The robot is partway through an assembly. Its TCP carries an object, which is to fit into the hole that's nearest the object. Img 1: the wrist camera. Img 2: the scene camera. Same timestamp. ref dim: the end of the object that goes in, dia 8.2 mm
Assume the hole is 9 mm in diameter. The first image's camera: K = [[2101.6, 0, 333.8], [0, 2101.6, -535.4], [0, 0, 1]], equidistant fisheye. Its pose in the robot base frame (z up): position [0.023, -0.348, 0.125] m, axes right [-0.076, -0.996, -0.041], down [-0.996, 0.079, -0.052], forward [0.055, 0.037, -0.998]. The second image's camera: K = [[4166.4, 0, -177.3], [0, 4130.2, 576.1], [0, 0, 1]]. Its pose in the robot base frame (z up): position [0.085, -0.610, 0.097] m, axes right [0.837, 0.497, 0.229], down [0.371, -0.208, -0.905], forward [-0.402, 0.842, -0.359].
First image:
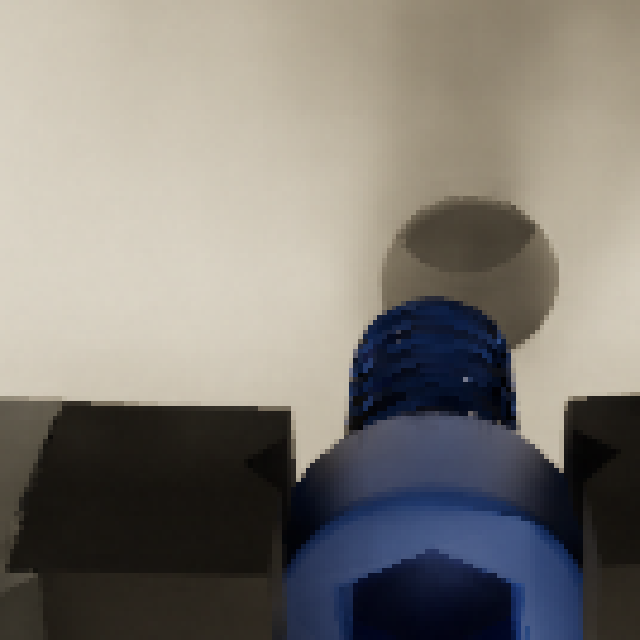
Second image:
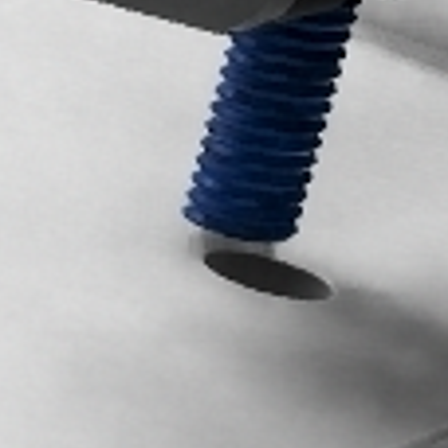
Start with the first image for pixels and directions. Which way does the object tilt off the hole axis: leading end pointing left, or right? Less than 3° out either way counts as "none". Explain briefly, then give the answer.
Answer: Leading end at [431, 366]
20 mm back along its center line: [432, 538]
If it were straight, that would be at [432, 532]
The difference has a component of 1.0 px left
At about 23.64 px/mm, that's 1.0 / 23.64 = 0.0 mm
Its tail end leans asin(0.0 / 20) = 0° that way
So: none

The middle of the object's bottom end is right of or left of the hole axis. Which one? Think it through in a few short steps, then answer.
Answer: Leading end at [431, 366], hole at [470, 279]
Gap along the axis ≈ 1.8 mm
Pushed straight in, it lands at [431, 353]
Its miss has a component of 41.7 px left
Scale that way ≈ 19.27 px/mm
Offset = 41.7 / 19.27 = 2.2 mm
So: Left

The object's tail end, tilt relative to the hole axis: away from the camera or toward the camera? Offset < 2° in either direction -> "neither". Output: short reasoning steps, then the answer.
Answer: Leading end at [431, 366]
20 mm back along its center line: [432, 538]
If it were straight, that would be at [432, 532]
The difference has a component of 5.3 px away from the camera
At about 20.31 px/mm, that's 5.3 / 20.31 = 0.3 mm
Its tail end leans asin(0.3 / 20) = 1° that way, so its leading end points toward the camera
So: neither

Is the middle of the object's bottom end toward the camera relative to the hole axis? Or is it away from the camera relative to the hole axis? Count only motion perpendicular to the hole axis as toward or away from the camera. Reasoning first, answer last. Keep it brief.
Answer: The first image: leading end at [431, 366], hole at [470, 279]
The second image: leading end at [238, 225], hole at [268, 274]
Let g be the gap along the axis, d the offset away from the first image's camera, and s the offset to the right in the first image
s ≈ -2.2 mm
In the first image it looks 4.4 mm out along the axis: 0.33 g + 0.94 d + 0.03 s = 4.4
In the second image it looks 2.7 mm out along the axis: 0.96 g + 0.1 d - 0.25 s = 2.7
Solving: g = 1.8 mm, d = 4.1 mm
So: Away
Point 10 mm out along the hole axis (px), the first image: [474, 347]
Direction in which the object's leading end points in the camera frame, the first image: [0.04, 0.04, 1.00]
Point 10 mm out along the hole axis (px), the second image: [307, 139]
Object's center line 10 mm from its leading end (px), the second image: [274, 90]
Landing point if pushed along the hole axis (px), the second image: [231, 250]

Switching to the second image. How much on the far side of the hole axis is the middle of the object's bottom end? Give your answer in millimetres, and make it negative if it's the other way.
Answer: 3.6

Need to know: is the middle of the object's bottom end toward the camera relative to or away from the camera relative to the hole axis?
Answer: Away
